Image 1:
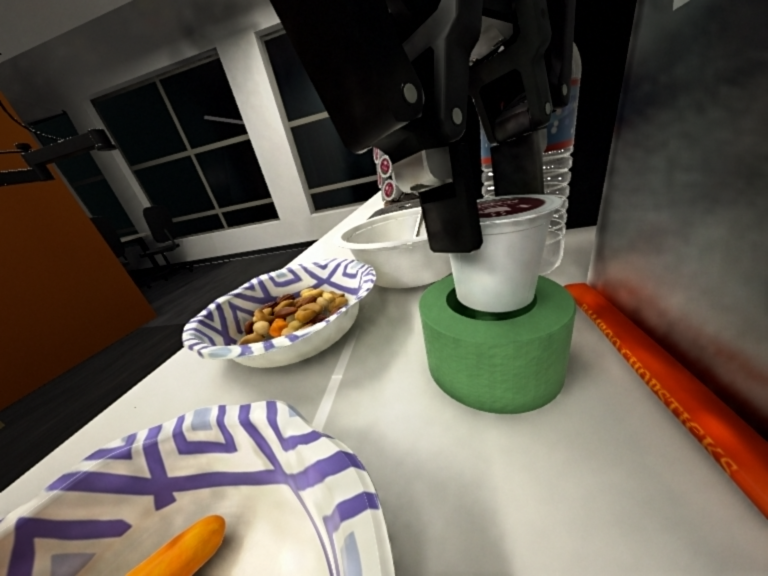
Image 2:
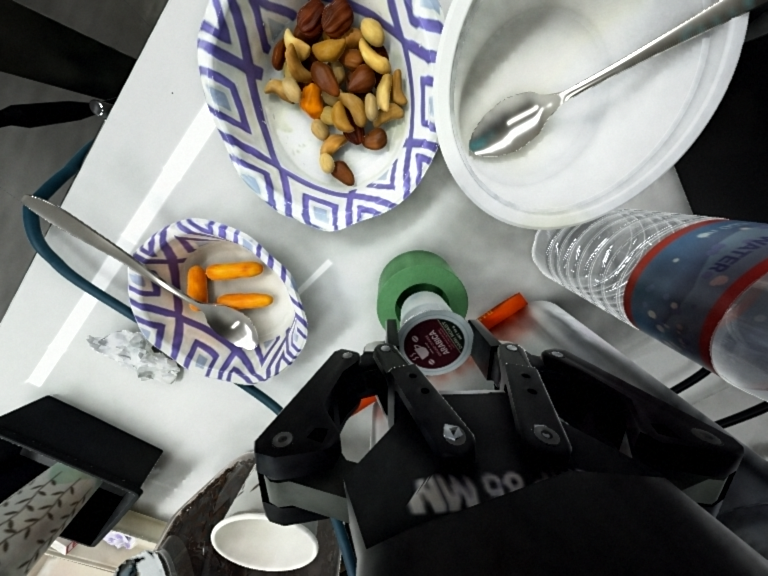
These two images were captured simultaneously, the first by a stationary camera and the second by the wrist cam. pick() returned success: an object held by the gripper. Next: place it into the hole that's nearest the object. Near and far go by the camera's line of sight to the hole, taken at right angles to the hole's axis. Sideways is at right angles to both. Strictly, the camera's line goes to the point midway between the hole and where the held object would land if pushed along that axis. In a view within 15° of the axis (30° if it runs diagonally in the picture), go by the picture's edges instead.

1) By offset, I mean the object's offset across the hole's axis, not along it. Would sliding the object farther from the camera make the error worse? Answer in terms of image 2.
Yes
